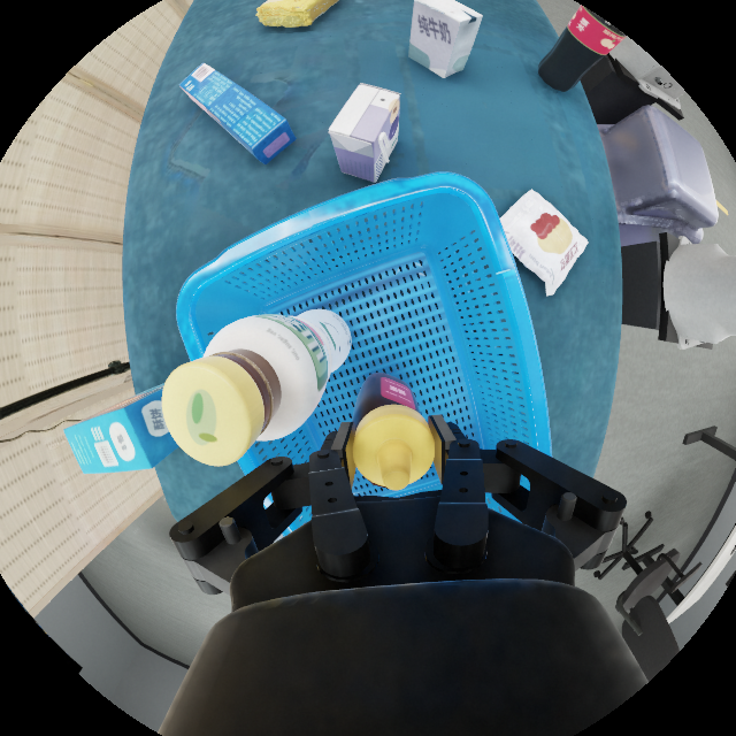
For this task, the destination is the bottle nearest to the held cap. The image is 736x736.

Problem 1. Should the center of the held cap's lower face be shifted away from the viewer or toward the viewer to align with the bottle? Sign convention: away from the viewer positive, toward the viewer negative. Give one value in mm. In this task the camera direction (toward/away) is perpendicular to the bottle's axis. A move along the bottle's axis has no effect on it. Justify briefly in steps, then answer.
Leading end at x=393, y=440, bottle at x=388, y=465
Gap along the axis ≈ 14.1 mm
Pushed straight on, it lands at x=392, y=429
Its miss has a component of 35.9 px toward the viewer
Scale that way ≈ 1.45 px/mm
Offset = 35.9 / 1.45 = 24.8 mm
Final answer: 24.8
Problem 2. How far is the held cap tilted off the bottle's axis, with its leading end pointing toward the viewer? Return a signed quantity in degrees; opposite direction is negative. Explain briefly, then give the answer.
If it were straight, the held cap would be seen about 27° from end-on
It's seen about 26° from end-on
Its tail end leans 27 - 26 = 1° toward the viewer, so its leading end points away from the viewer
Final answer: -1
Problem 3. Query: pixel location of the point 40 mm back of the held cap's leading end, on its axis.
x=396, y=481
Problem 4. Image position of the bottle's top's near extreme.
x=387, y=440
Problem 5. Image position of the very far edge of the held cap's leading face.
x=394, y=472
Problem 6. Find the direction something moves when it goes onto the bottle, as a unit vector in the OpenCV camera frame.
[0.04, -0.22, 0.98]
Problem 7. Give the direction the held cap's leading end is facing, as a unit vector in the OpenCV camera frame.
[0.04, -0.20, 0.98]
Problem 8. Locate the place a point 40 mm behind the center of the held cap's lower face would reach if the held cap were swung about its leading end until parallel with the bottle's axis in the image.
x=396, y=482
